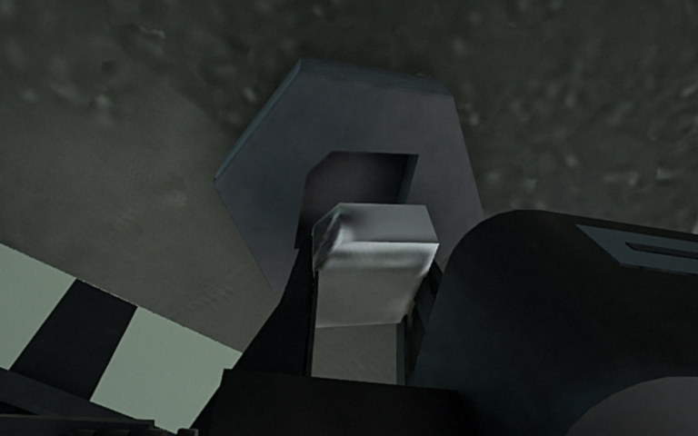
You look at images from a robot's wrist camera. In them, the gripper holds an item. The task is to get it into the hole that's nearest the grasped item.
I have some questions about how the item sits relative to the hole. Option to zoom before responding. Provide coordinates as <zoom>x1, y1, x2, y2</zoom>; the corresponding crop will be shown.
<zoom>240, 90, 490, 340</zoom>
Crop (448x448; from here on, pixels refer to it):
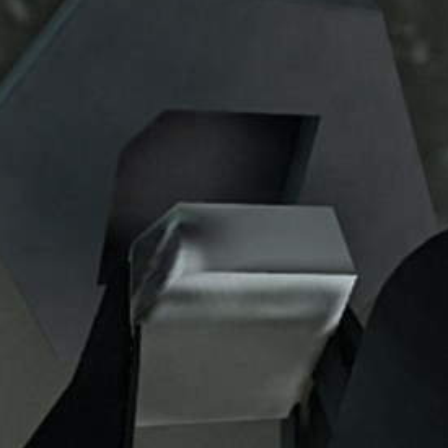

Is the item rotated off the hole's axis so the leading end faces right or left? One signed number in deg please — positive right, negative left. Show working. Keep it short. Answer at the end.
Leading end at (214, 290)
20 mm back along its center line: (224, 365)
If it were straight, that would be at (222, 360)
The difference has a component of 1.4 px right
At about 6.33 px/mm, that's 1.4 / 6.33 = 0.2 mm
Its back end leans asin(0.2 / 20) = 1° that way, so its leading end points left
Answer: -1

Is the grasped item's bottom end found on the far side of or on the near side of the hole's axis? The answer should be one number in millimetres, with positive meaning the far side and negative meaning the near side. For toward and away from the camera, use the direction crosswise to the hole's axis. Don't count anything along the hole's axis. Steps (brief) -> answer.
Leading end at (214, 290), hole at (203, 204)
Gap along the axis ≈ 19.5 mm
Pushed straight in, it lands at (209, 235)
Its miss has a component of 31.6 px to the far side
Scale that way ≈ 4.5 px/mm
Offset = 31.6 / 4.5 = 7.0 mm
Answer: +7.0

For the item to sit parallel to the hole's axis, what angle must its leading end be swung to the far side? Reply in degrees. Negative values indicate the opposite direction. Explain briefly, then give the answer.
Leading end at (214, 290)
20 mm back along its center line: (224, 365)
If it were straight, that would be at (222, 360)
The difference has a component of 5.2 px to the far side
At about 5.03 px/mm, that's 5.2 / 5.03 = 1.0 mm
Its back end leans asin(1.0 / 20) = 3° that way, so its leading end points to the near side
Answer: +3

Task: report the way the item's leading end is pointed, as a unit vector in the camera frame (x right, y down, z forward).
[-0.06, -0.53, 0.84]
